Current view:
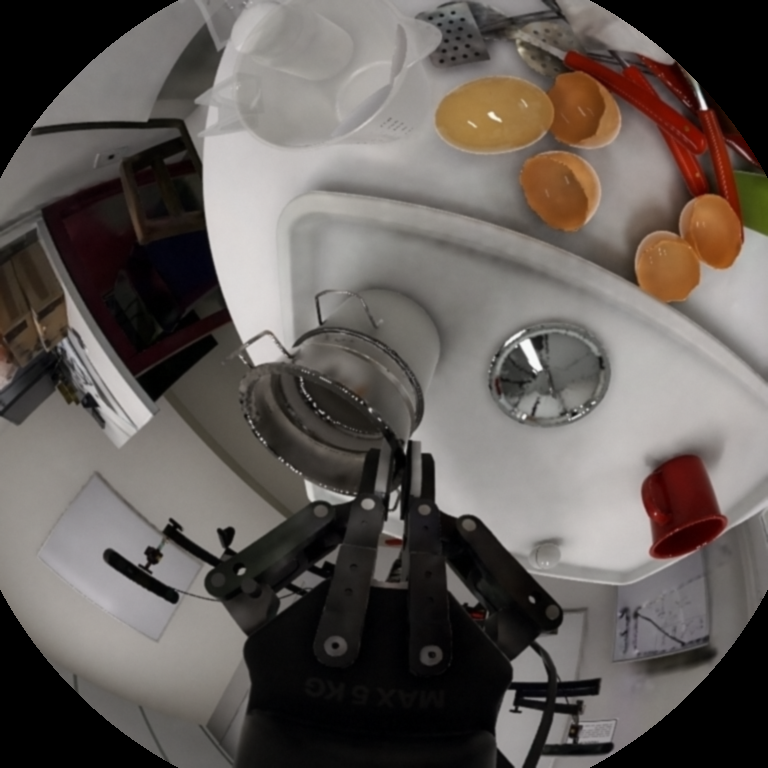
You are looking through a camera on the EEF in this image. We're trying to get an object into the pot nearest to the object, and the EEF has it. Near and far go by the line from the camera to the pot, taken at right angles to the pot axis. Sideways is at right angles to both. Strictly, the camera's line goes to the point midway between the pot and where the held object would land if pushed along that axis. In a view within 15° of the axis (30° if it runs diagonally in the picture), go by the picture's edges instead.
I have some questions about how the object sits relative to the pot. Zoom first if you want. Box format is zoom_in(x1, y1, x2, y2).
zoom_in(200, 230, 460, 490)
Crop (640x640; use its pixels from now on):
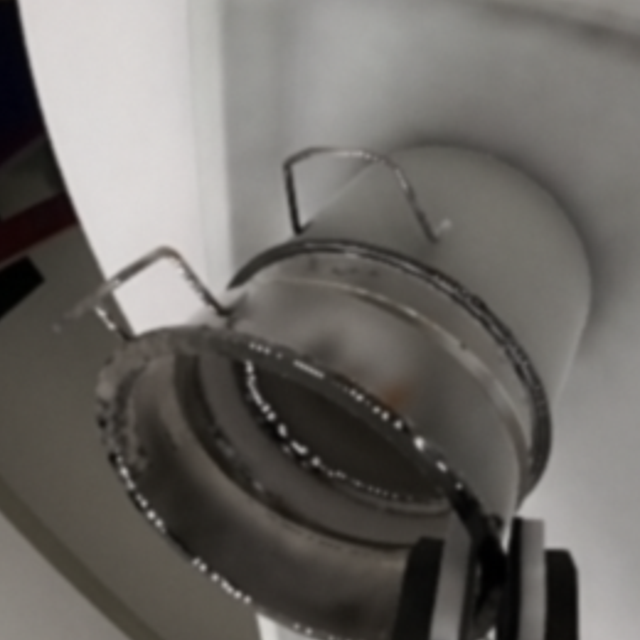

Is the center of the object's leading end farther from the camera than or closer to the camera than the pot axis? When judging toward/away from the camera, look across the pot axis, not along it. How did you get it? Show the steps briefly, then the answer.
Leading end at (373, 393), pot at (369, 404)
Gap along the axis ≈ 3.5 mm
Pushed straight in, it lands at (379, 384)
Its miss has a component of 21.8 px closer to the camera
Scale that way ≈ 2.6 px/mm
Offset = 21.8 / 2.6 = 8.4 mm
So: Closer

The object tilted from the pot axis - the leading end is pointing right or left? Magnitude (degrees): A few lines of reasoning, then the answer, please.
Leading end at (373, 393)
30 mm back along its center line: (318, 477)
If it were straight, that would be at (320, 477)
The difference has a component of 2.0 px left
At about 4.5 px/mm, that's 2.0 / 4.5 = 0.4 mm
Its rear end leans asin(0.4 / 30) = 1° that way, so its leading end points right
So: Right, 1°

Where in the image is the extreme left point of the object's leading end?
(241, 305)

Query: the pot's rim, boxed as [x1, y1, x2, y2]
[225, 253, 537, 522]

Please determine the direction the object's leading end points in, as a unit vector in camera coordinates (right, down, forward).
[0.34, -0.61, 0.72]

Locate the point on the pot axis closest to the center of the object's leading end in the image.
(364, 413)

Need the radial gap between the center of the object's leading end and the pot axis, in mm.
8.4 mm
